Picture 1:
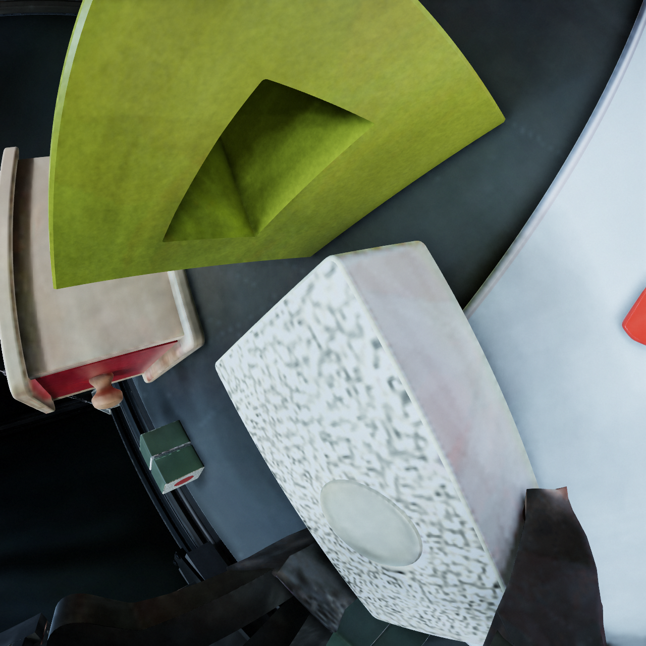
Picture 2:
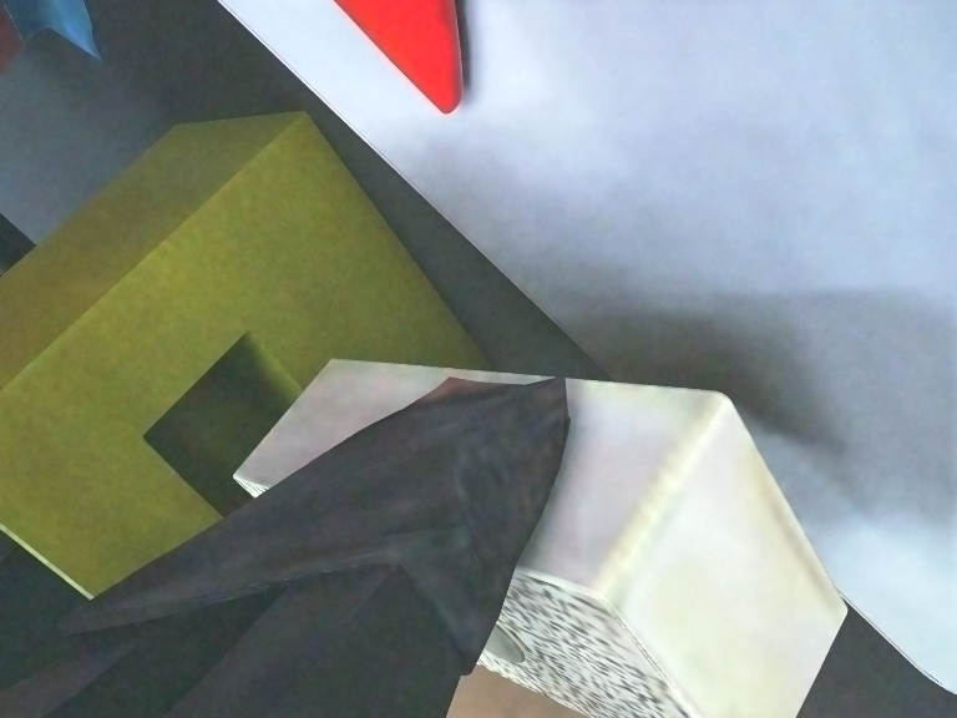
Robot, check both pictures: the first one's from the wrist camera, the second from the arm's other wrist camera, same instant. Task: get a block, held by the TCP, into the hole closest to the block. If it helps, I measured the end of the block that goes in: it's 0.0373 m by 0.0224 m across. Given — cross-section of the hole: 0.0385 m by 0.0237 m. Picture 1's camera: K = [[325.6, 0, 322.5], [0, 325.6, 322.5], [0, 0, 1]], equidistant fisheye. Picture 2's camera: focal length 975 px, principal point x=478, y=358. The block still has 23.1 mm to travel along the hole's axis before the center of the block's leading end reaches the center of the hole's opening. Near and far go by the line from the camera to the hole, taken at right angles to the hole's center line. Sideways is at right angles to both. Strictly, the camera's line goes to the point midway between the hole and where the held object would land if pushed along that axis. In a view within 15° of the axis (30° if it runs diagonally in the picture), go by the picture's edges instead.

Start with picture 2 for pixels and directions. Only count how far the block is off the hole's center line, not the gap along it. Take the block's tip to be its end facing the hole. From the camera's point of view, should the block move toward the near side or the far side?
Toward the near side.
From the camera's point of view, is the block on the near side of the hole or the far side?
The far side.
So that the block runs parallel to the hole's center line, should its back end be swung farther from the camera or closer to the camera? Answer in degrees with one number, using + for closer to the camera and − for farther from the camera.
-4
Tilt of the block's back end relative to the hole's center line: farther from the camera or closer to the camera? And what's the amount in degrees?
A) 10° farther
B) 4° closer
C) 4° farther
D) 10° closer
B
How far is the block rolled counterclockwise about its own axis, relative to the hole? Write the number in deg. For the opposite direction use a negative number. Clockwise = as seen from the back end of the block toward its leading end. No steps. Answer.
1
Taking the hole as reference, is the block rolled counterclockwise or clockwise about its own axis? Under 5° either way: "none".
none
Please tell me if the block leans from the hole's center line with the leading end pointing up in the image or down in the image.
Down
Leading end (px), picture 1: x=306, y=305
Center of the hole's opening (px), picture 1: x=256, y=181
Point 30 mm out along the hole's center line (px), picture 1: x=321, y=343
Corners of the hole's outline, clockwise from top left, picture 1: x=261, y=77, x=375, y=123, x=255, y=236, x=160, y=242
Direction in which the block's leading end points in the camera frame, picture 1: [-0.48, -0.87, 0.11]
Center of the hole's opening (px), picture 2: x=271, y=461
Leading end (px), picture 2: x=361, y=494
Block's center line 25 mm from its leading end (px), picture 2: x=459, y=521
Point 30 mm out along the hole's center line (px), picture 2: x=364, y=509
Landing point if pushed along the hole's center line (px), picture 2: x=291, y=459
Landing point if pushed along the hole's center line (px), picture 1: x=260, y=190
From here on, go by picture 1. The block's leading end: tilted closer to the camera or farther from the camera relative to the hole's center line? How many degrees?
0°
